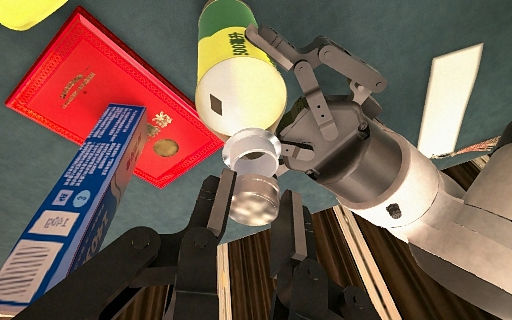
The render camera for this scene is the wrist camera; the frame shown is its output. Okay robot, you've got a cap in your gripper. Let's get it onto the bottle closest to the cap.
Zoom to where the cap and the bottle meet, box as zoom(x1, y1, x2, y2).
zoom(200, 130, 320, 250)
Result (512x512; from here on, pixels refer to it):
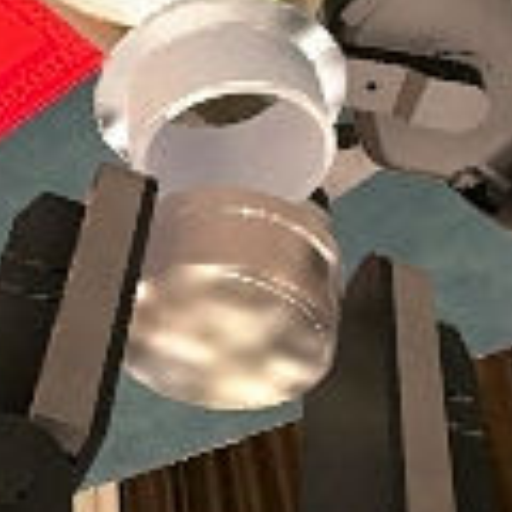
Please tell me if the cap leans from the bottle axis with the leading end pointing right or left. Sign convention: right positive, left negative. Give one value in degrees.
13
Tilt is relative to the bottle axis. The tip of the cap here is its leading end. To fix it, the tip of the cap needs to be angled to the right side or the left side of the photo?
It needs to be angled to the left side.
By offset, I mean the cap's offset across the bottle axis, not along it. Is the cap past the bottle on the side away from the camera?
Yes
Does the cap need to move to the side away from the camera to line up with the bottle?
No
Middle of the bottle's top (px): (235, 161)
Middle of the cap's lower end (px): (229, 265)
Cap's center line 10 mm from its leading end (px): (221, 329)
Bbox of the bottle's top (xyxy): [132, 82, 337, 230]
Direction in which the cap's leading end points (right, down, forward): [0.09, -0.67, 0.74]
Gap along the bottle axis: 5.4 mm
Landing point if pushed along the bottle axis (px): (224, 232)
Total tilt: 13°
